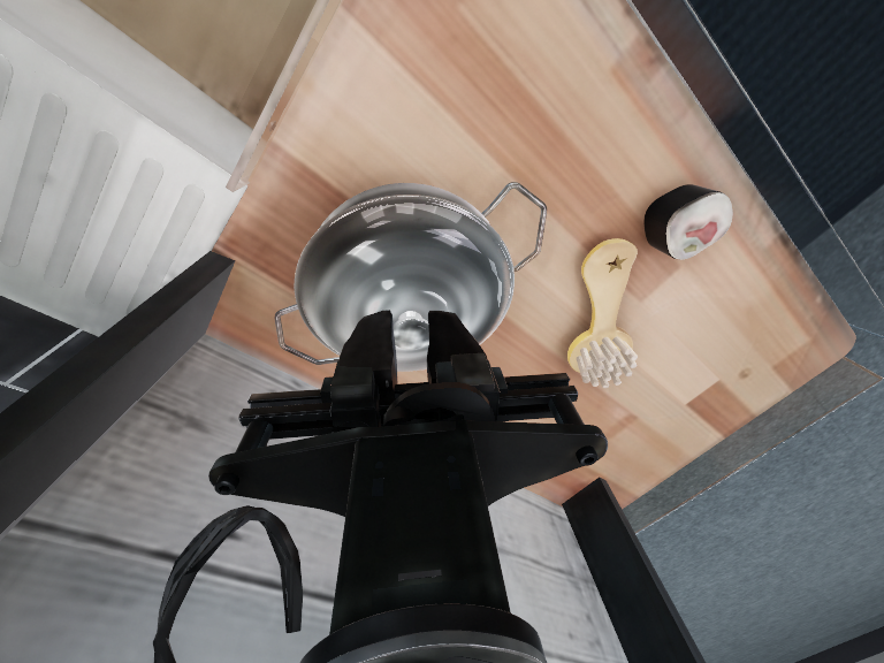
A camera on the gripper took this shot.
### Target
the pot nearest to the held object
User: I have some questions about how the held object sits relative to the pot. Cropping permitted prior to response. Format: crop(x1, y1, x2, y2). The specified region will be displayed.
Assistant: crop(260, 10, 710, 460)
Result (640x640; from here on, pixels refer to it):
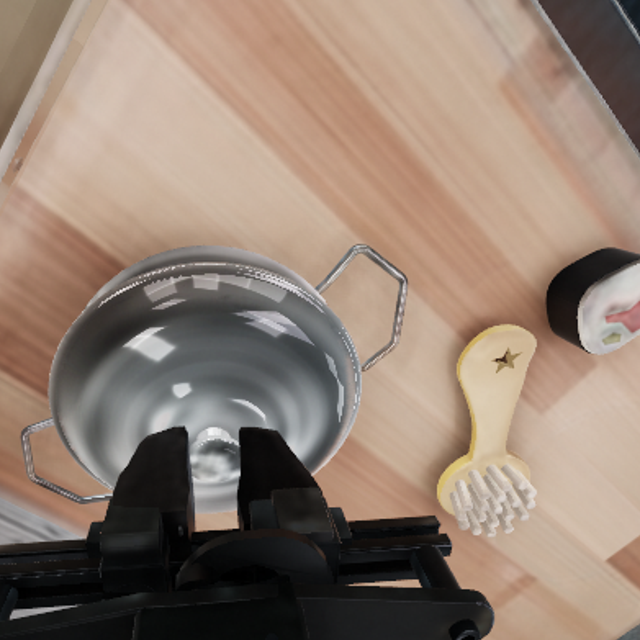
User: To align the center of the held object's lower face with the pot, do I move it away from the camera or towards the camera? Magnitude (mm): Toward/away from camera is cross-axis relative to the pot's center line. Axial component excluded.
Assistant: 3.8 mm away
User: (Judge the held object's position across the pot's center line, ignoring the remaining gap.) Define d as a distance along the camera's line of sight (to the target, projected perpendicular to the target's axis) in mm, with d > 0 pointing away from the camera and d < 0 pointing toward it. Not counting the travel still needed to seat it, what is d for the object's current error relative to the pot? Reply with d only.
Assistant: -3.8
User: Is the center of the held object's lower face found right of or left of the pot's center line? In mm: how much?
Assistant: 0.7 mm left
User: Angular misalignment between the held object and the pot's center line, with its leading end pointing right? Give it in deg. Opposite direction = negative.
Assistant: -1
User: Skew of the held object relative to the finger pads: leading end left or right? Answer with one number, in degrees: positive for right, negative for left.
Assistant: -2
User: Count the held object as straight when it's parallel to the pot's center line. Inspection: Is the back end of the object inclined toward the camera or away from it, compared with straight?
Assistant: The back end is inclined 13° away from the camera.
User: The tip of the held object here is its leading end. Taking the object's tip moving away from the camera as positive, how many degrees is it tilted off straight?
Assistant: -13°
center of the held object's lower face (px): x=211, y=410
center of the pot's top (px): x=212, y=398
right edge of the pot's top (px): x=353, y=386
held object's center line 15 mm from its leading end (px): x=214, y=443
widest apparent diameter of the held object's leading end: 312 px
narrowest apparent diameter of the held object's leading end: 247 px
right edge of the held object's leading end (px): x=360, y=397
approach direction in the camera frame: [-0.11, -0.52, 0.85]
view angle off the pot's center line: 25 deg
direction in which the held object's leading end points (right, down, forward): [-0.13, -0.69, 0.71]
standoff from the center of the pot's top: 16.7 mm
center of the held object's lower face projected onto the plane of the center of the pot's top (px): x=209, y=387
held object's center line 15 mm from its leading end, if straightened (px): x=213, y=434
